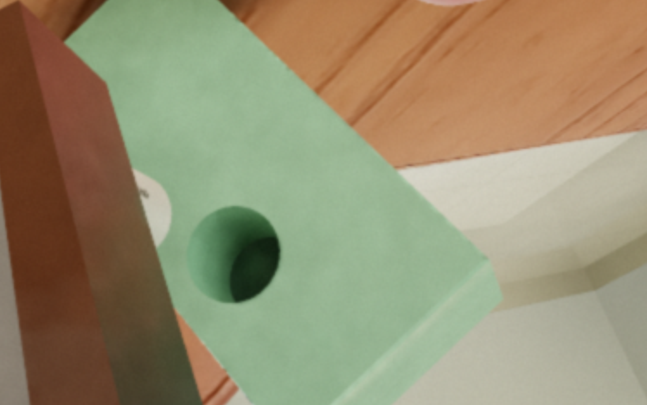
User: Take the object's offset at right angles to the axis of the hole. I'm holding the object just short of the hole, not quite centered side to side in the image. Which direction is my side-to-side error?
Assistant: Leftward.
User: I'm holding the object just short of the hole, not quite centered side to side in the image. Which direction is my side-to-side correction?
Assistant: Rightward.
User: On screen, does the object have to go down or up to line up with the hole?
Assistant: Up
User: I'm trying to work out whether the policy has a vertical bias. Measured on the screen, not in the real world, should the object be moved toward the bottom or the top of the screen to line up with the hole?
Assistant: Top
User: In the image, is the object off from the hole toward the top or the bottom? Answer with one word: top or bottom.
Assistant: bottom
